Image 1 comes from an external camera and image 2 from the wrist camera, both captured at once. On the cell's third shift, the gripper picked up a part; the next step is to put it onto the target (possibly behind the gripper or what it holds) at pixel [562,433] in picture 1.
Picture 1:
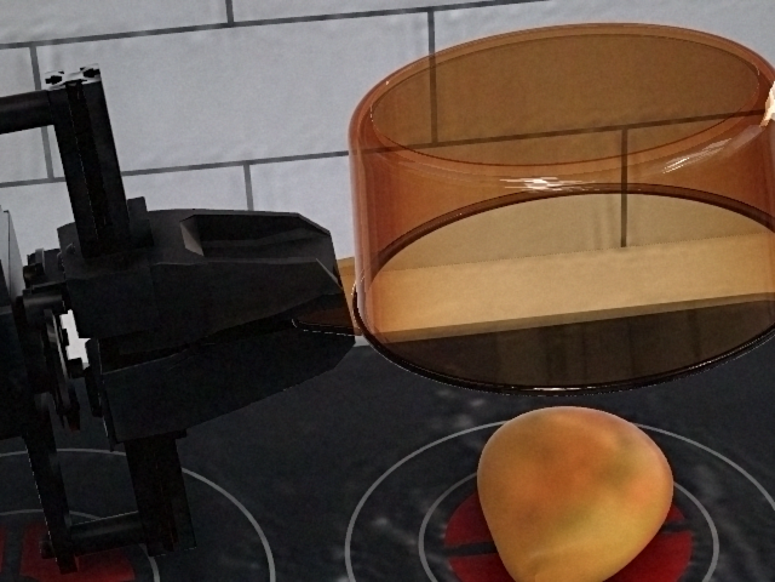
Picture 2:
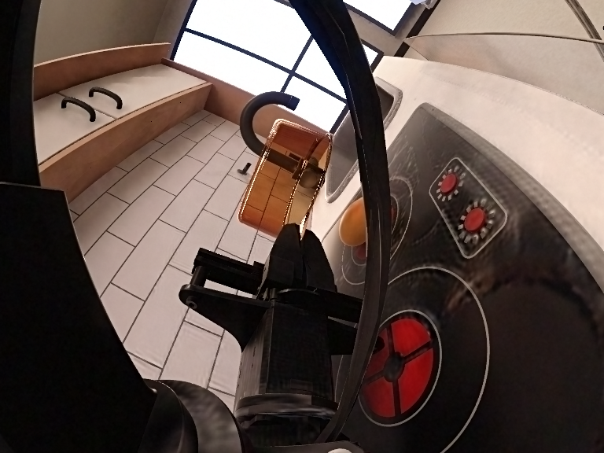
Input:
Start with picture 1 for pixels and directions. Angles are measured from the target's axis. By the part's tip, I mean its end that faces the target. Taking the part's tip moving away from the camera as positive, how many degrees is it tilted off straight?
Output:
-3°
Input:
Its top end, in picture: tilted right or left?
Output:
left
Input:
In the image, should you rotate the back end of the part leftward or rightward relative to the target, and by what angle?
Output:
Rightward, 4°
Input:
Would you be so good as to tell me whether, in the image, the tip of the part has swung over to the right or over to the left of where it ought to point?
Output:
It has swung 4° over to the right.
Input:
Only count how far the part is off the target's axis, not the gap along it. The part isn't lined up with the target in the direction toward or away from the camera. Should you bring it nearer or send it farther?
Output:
Farther
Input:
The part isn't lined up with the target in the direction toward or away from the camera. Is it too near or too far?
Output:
Too near
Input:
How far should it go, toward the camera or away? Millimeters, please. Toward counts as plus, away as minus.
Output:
-3.4 mm
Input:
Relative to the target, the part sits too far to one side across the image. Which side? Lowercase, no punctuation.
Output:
right
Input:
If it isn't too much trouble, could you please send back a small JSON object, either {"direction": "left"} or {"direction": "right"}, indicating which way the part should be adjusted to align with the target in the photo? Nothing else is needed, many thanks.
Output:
{"direction": "left"}
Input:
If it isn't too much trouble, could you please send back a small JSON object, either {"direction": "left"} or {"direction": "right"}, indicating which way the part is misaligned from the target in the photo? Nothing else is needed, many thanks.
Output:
{"direction": "right"}
